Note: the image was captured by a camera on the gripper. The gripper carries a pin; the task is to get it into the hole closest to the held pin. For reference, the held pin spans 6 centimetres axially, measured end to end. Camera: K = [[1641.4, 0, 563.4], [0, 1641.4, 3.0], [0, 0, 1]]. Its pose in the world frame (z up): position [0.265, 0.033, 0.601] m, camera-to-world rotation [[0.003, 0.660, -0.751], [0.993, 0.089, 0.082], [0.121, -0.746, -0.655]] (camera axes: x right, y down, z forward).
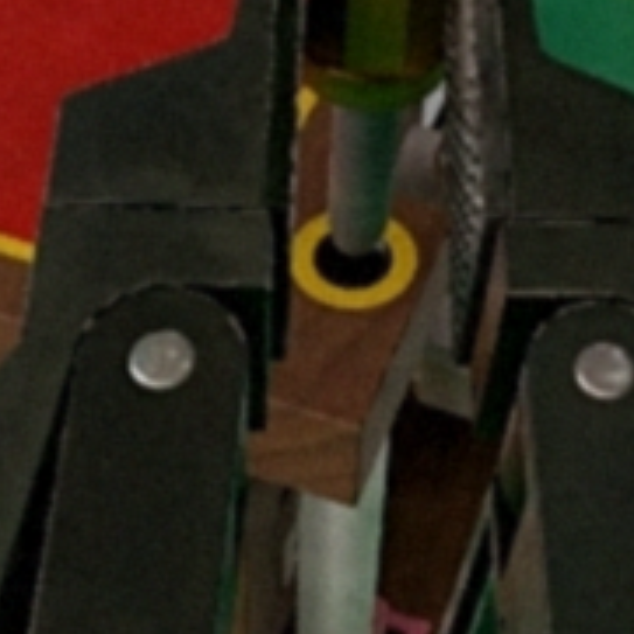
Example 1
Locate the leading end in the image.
[356, 241]
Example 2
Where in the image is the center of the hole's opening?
[353, 257]
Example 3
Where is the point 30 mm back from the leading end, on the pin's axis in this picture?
[374, 9]
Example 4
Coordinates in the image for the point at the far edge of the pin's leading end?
[357, 223]
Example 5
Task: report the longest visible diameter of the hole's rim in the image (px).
71 px
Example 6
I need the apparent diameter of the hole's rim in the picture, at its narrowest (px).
55 px
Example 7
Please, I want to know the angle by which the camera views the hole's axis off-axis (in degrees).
39.6°
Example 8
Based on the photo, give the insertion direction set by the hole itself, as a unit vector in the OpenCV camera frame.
[-0.12, 0.75, 0.66]
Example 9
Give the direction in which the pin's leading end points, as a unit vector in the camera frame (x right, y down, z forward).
[-0.13, 0.77, 0.62]
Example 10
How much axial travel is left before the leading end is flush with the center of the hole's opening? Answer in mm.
5 mm
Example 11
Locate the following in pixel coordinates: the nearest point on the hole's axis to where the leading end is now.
[355, 222]
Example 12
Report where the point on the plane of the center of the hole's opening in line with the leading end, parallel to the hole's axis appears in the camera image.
[354, 277]
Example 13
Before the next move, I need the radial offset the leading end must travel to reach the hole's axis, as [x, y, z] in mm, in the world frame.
[-2.5, -0.3, 0.0]
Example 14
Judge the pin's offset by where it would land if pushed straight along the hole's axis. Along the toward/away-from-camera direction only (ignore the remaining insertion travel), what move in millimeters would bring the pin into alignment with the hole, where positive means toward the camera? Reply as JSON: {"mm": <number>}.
{"mm": -3}
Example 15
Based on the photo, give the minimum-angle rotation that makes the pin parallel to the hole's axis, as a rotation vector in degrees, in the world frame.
[1, 2, 0]
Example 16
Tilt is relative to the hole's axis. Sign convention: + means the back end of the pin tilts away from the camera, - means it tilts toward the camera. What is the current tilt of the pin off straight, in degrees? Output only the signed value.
+2.2
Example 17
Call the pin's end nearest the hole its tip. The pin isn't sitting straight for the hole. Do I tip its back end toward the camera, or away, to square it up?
Toward
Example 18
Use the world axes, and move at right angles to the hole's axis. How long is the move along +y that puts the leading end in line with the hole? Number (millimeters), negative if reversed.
0
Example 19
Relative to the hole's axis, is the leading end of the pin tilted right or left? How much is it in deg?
left, 0.8°
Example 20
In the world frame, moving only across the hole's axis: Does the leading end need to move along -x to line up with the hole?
yes
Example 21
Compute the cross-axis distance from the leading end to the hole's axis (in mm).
3 mm
